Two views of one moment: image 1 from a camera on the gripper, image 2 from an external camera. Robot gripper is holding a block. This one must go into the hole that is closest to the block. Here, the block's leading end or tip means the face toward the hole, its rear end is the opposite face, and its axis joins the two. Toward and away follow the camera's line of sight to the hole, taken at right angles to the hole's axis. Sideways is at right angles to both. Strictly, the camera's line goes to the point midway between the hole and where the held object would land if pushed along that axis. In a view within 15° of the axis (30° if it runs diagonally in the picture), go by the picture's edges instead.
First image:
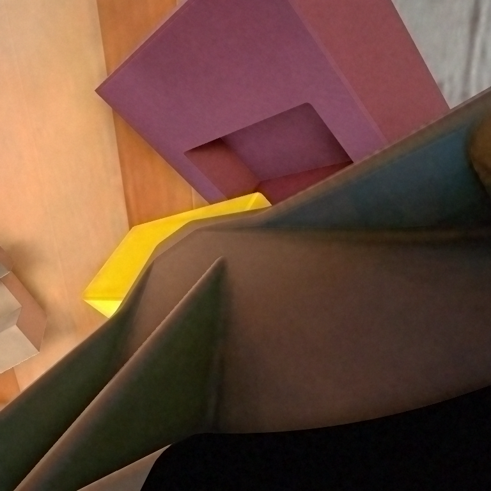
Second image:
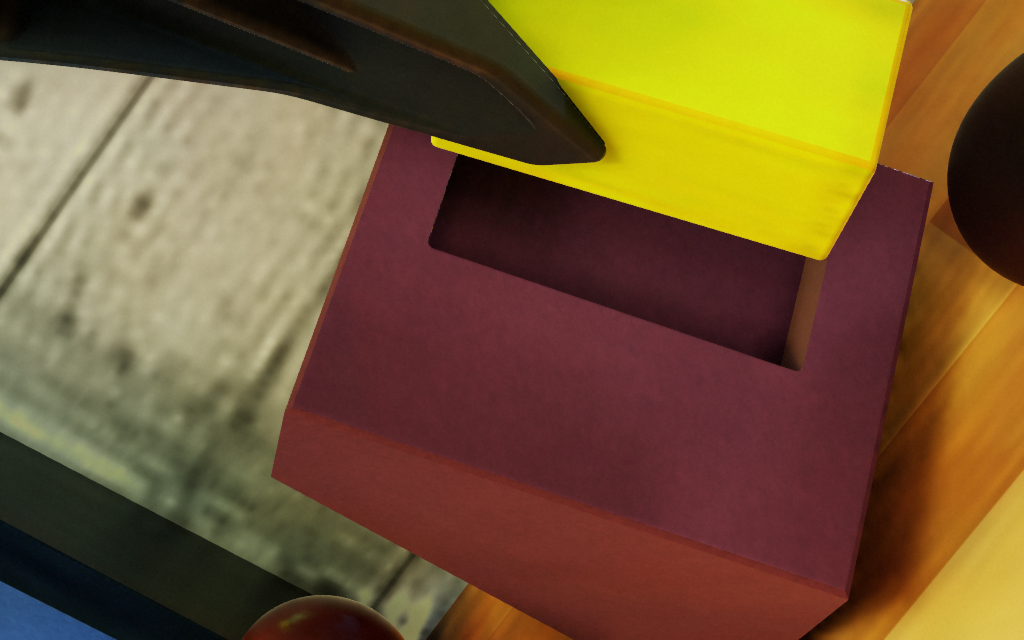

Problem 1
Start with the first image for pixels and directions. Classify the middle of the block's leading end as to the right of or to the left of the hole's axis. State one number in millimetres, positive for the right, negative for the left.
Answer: 0.4
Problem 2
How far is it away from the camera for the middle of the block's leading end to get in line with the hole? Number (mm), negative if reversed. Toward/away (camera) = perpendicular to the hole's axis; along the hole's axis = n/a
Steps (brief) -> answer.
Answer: The first image: leading end at (219,245), hole at (266,169)
The second image: leading end at (649,124), hole at (639,224)
Let g be the gap along the axis, d the offset away from the first image's camera, and s the offset to the right in the first image
s ≈ 0.4 mm
In the first image it looks 24.3 mm out along the axis: 0.84 g + 0.54 d = 24.3
In the second image it looks -5.6 mm across the axis (right is positive): 0.79 d - 0.61 s = -5.6
Solving: g = 33.3 mm, d = -6.8 mm
Final answer: 6.8
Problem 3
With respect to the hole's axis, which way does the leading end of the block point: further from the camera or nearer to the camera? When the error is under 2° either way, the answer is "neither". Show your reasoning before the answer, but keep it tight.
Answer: Leading end at (219,245)
10 mm back along its center line: (202,273)
If it were straight, that would be at (201,274)
The difference has a component of 0.9 px nearer to the camera
At about 1.07 px/mm, that's 0.9 / 1.07 = 0.8 mm
Its rear end leans asin(0.8 / 10) = 5° that way, so its leading end points further from the camera
Final answer: further
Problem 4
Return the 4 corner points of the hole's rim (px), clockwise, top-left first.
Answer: (182,152), (308,101), (375,191), (240,211)
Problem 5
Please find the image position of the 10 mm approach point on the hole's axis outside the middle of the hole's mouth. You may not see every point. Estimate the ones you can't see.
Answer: (251,192)
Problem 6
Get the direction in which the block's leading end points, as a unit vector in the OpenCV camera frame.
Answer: [0.44, -0.77, 0.47]
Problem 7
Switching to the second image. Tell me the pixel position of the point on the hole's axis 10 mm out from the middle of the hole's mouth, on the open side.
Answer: (654,196)
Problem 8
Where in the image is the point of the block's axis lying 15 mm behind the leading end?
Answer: (666,71)
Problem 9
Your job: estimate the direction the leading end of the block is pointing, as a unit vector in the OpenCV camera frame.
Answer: [-0.10, 0.41, 0.91]
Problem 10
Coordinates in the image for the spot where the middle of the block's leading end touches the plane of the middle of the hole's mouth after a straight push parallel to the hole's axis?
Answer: (599,225)
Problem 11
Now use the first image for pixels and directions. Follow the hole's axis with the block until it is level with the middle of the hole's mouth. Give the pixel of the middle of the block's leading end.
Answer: (274,160)
